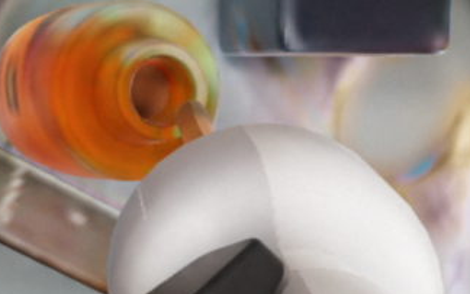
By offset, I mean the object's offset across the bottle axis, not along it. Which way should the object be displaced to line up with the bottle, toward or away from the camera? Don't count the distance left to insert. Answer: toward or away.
toward

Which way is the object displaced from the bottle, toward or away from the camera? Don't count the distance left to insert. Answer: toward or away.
away

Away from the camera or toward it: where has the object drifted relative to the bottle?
Away from it

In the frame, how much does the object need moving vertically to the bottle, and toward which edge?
4.8 mm, toward the top edge

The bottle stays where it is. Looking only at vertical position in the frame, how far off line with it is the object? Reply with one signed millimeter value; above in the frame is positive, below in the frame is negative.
-4.8 mm

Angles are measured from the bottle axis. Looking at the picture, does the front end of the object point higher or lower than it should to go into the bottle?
higher

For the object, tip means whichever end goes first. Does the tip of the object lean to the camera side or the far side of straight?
It leans to the far side, by 13°.

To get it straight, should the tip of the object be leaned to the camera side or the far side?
Lean it 13° to the camera side.

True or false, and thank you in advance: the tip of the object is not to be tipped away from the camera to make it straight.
True
